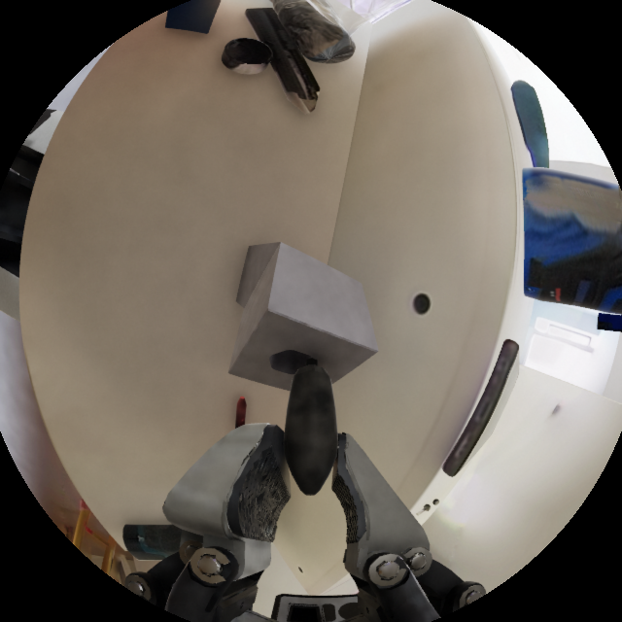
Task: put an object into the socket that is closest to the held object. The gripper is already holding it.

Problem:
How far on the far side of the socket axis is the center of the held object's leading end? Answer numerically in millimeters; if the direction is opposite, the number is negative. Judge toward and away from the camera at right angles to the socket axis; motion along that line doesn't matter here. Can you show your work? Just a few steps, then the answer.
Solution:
Leading end at x=311, y=362, socket at x=291, y=363
Gap along the axis ≈ 0.9 mm
Pushed straight in, it lands at x=311, y=360
Its miss has a component of 3.2 px nearer to the camera
Scale that way ≈ 1.17 px/mm
Offset = 3.2 / 1.17 = 2.7 mm
Final answer: -2.7
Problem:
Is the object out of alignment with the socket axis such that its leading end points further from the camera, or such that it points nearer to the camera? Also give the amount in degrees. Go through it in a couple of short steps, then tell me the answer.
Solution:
If it were straight, the object would be seen about 58° from end-on
It's seen about 48° from end-on
Its rear end leans 58 - 48 = 10° nearer to the camera, so its leading end points further from the camera
Final answer: 10° further
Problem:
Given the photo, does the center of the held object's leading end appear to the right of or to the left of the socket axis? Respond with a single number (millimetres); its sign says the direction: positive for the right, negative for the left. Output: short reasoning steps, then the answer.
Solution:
Leading end at x=311, y=362, socket at x=291, y=363
Gap along the axis ≈ 0.9 mm
Pushed straight in, it lands at x=311, y=360
Its miss has a component of 20.3 px to the right
Scale that way ≈ 2.21 px/mm
Offset = 20.3 / 2.21 = 9.2 mm
Final answer: +9.2
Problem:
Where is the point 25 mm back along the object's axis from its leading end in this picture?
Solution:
x=311, y=410
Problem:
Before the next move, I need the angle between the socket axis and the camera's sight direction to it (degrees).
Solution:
58
